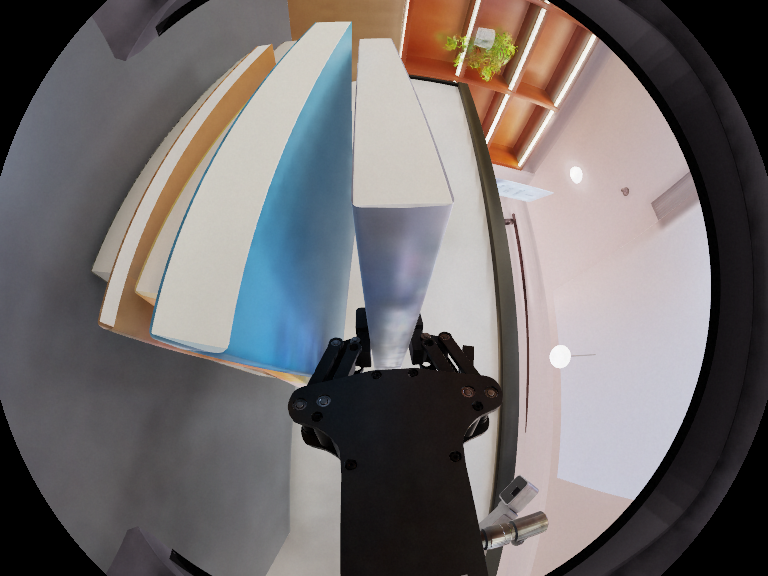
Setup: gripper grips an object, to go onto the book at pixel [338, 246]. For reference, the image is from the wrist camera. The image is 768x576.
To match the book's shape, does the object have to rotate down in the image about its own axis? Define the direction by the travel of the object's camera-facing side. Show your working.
Across its leading end, its midline runs from [365, 160] to [371, 351]
Matched to the book, that would run from [364, 151] to [371, 354]
So it's rolled about 7° up in the image
So: Yes
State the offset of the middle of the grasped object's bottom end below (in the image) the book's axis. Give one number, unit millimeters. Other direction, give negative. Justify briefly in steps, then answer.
Leading end at [366, 232], book at [338, 246]
Gap along the axis ≈ 17.5 mm
Pushed straight on, it lands at [342, 230]
Its miss has a component of 16.7 px up in the image
Scale that way ≈ 1.46 px/mm
Offset = 16.7 / 1.46 = 11.4 mm
So: -11.4
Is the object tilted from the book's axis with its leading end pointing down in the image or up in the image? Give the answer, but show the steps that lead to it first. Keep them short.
Leading end at [366, 232]
20 mm back along its center line: [395, 230]
If it were straight, that would be at [395, 234]
The difference has a component of 3.5 px up in the image
At about 1.4 px/mm, that's 3.5 / 1.4 = 2.5 mm
Its tail end leans asin(2.5 / 20) = 7° that way, so its leading end points down in the image
So: Down
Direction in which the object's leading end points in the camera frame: [-1.00, 0.05, -0.03]
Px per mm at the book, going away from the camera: 0.2
